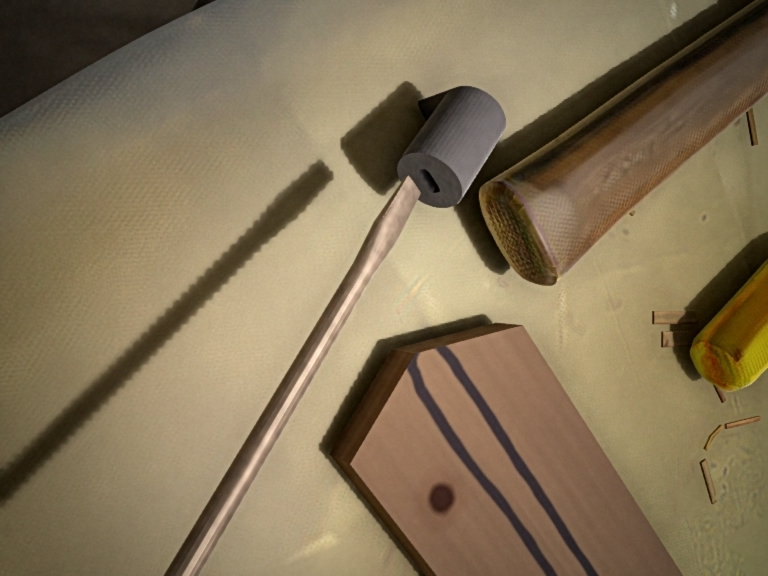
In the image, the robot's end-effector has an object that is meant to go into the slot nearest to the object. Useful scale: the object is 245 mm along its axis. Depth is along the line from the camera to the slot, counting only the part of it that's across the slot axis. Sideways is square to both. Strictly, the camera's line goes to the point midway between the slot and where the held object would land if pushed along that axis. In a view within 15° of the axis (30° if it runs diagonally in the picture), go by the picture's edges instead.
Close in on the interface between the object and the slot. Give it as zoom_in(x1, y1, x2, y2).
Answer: zoom_in(290, 90, 470, 270)
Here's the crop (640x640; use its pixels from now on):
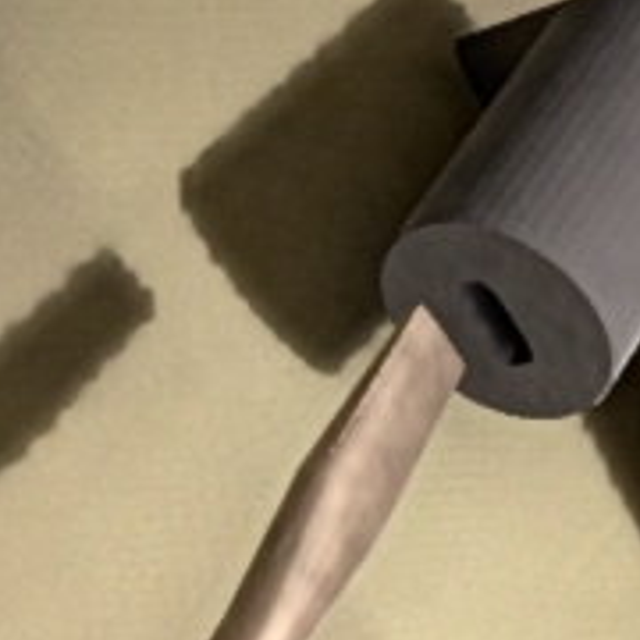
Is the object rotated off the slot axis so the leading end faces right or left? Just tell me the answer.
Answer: left
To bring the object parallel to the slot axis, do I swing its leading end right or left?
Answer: right
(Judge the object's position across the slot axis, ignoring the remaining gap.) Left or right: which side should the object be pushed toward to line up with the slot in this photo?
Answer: right
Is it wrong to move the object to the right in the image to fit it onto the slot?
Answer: No
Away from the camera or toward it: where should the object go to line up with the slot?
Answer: Away from it
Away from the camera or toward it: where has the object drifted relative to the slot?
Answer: Toward it
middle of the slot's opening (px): (495, 324)
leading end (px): (438, 337)
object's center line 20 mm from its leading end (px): (328, 521)
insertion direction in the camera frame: [0.47, -0.72, 0.51]
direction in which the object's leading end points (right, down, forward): [0.42, -0.74, 0.52]
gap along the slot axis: 9.7 mm
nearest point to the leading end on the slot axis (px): (440, 404)
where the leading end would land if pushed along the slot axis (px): (493, 256)
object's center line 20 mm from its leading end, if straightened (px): (314, 516)
